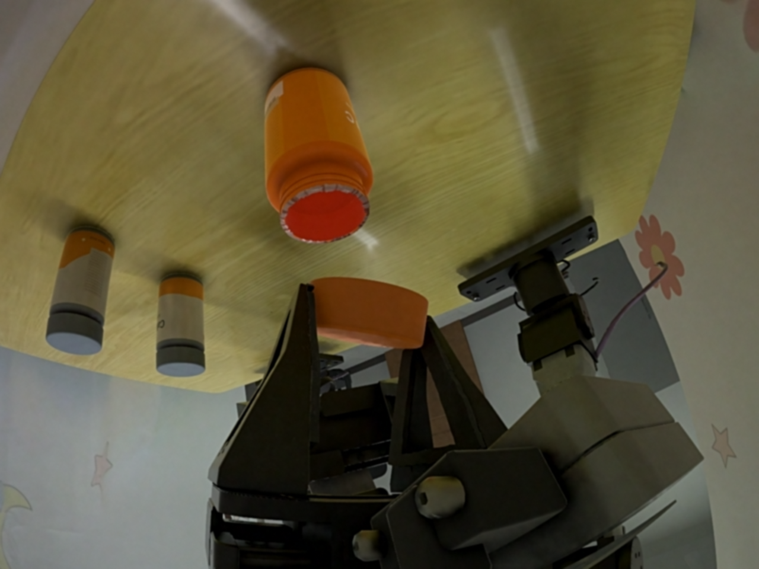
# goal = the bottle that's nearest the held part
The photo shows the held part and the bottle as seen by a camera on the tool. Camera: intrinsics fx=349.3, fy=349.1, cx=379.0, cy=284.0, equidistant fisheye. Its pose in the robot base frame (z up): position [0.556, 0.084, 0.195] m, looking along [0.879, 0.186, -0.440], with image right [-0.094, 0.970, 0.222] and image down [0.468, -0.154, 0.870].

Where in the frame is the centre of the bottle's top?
(326, 217)

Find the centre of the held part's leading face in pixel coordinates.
(368, 295)

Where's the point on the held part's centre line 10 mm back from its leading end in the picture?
(364, 318)

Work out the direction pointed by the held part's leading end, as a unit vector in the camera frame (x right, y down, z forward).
[0.15, -0.96, 0.26]

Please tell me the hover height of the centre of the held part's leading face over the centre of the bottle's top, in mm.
36

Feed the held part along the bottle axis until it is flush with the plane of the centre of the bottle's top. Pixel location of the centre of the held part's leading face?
(352, 226)

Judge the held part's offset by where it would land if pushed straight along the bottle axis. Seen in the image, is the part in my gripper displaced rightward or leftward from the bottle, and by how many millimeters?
Rightward, 11 mm

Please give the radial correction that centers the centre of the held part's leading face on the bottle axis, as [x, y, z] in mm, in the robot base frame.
[-9.1, -12.1, 0.0]

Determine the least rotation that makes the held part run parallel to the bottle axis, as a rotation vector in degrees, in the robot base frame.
[-20, -14, 0]

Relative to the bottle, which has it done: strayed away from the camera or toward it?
away

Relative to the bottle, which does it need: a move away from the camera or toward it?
toward

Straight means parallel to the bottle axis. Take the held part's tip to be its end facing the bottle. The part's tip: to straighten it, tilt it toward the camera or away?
Away, by 12°.

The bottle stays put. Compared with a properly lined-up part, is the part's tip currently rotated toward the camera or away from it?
The tip is rotated 12° toward the camera.

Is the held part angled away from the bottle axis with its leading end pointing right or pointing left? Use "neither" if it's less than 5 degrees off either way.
Right

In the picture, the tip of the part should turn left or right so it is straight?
left

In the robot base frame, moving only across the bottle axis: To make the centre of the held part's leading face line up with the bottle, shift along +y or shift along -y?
-y

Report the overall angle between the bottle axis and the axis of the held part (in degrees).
24
